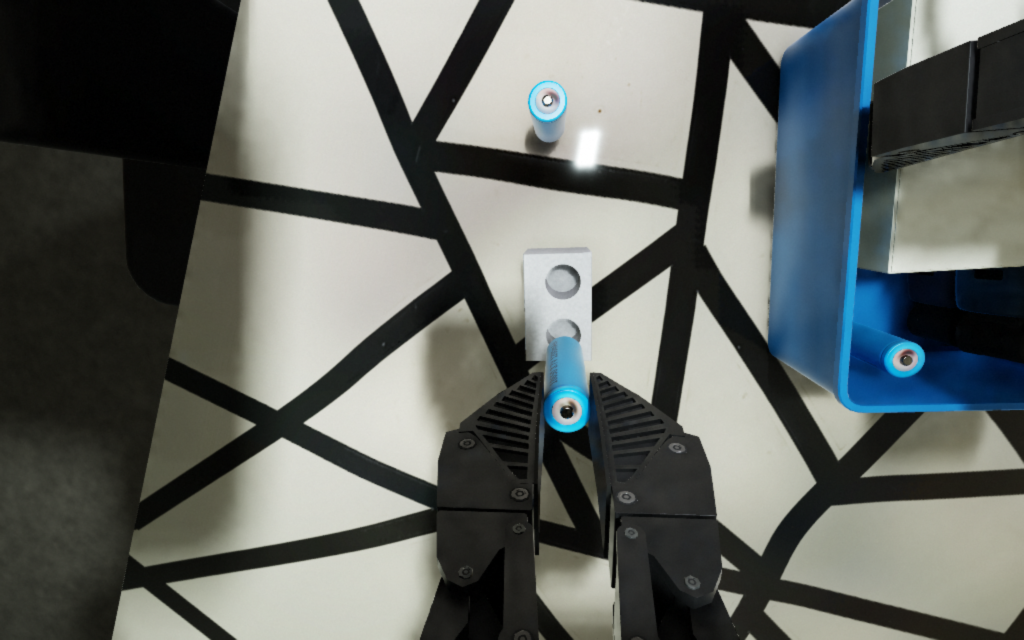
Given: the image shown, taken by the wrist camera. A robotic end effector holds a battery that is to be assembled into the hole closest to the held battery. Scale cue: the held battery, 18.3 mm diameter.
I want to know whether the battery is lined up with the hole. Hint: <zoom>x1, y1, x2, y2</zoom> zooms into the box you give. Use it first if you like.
<zoom>520, 320, 640, 440</zoom>
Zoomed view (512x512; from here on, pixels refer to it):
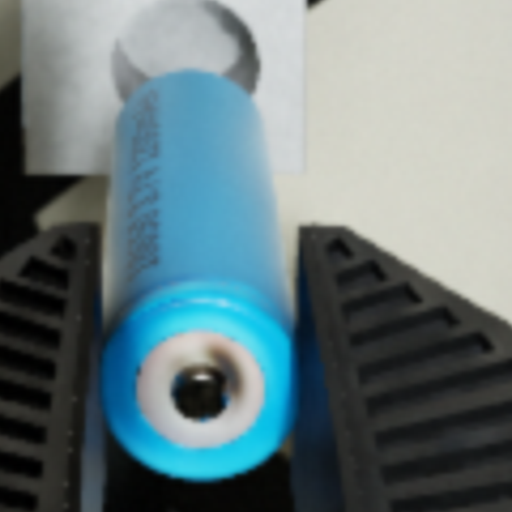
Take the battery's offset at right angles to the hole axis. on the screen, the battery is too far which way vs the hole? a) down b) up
a
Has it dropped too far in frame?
Yes
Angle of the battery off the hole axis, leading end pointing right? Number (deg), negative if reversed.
0.0
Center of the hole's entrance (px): [185, 66]
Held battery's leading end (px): [189, 140]
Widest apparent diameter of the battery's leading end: 155 px
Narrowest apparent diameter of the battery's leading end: 145 px
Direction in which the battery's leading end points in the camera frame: [0.09, -0.27, 0.96]
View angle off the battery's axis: 19.3 degrees
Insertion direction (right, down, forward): [0.09, -0.21, 0.97]
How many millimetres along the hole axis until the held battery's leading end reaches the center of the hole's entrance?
Can't tell exactly from nearly end-on: about 20 to 48 mm. A side view would help.
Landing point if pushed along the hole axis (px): [186, 87]
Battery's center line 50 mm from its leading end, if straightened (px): [197, 283]
